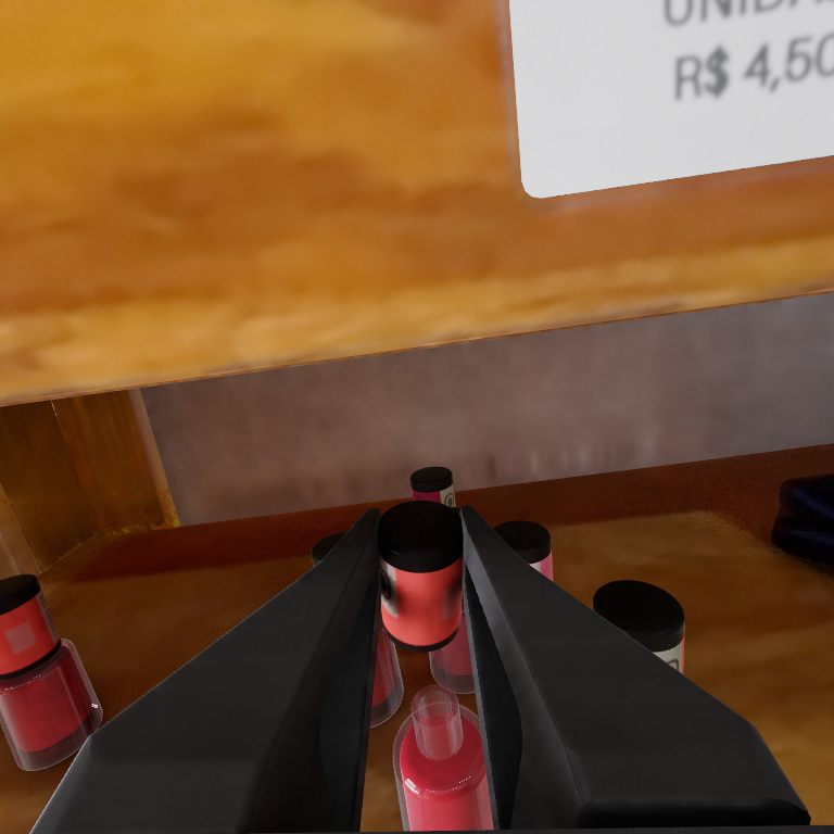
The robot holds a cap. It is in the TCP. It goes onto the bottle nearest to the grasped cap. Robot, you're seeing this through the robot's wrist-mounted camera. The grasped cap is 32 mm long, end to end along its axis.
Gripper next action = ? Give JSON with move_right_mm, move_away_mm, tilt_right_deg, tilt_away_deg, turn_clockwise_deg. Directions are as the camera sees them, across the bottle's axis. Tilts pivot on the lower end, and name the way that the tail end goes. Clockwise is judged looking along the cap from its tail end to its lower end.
{"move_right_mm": -0.1, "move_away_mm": -7.6, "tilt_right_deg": -6, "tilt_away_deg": 10, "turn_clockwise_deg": 0}

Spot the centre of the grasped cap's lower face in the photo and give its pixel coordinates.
(421, 617)

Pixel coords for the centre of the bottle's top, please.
(434, 704)

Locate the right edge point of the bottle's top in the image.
(458, 699)

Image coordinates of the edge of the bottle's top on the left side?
(410, 709)

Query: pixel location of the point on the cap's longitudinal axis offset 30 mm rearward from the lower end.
(420, 529)

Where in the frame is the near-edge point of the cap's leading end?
(426, 652)

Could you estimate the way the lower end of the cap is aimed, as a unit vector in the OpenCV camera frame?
[0.01, 0.91, 0.41]

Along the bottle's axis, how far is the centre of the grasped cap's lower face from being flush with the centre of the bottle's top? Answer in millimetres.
21.9 mm

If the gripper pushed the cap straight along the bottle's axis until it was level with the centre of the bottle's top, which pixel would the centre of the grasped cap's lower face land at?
(431, 681)

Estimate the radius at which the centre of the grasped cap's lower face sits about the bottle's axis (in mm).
7.6 mm
